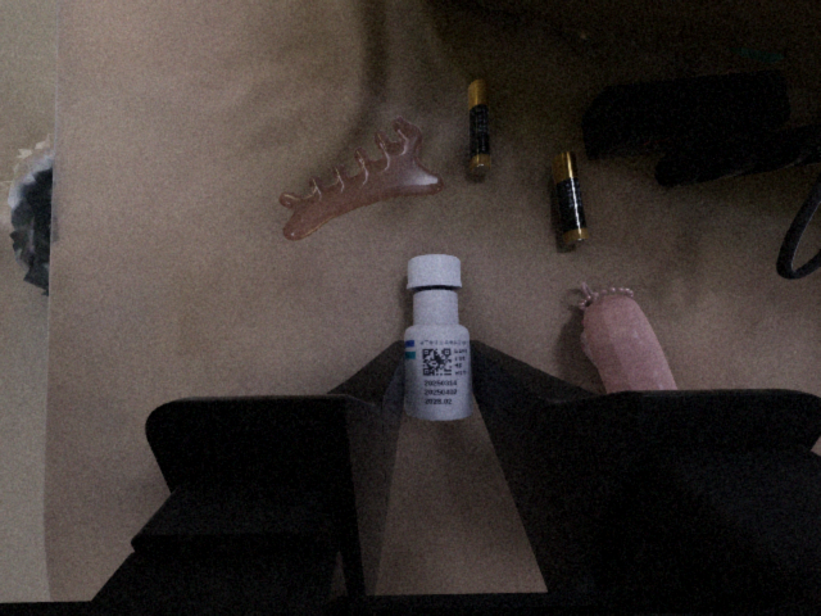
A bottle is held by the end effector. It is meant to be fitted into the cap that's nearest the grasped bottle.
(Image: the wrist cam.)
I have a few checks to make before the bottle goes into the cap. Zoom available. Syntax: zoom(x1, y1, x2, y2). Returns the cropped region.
zoom(340, 250, 540, 450)
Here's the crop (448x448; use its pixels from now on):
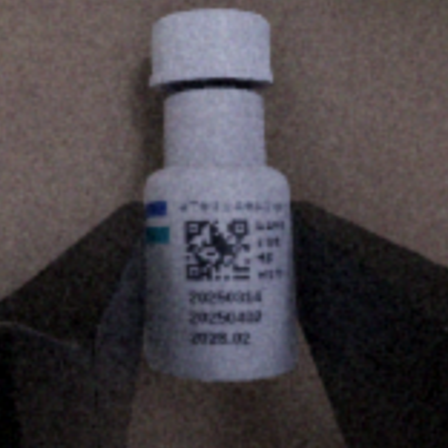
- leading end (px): (213,102)
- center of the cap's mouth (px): (210,86)
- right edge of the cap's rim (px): (263,85)
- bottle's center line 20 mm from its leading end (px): (216,205)
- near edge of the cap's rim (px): (210,79)
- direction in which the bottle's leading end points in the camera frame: [-0.01, -0.98, 0.22]
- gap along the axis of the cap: 4 mm
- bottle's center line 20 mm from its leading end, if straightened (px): (215,205)
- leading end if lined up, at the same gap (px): (211,104)
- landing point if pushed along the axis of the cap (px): (212,83)
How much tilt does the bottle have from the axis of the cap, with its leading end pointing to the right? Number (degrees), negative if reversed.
-1
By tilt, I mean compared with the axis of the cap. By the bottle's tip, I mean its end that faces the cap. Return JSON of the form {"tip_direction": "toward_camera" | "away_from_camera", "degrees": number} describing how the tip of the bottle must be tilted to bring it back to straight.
{"tip_direction": "toward_camera", "degrees": 9}
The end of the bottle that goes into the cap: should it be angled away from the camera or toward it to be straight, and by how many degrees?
Toward the camera, 9°
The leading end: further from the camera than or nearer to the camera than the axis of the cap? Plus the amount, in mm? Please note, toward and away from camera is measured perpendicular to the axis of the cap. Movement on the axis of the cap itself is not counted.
Hard to tell from this view: probably between 12 mm nearer and 7 mm further. A closer look or another angle would help.
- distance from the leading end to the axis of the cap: 5 mm
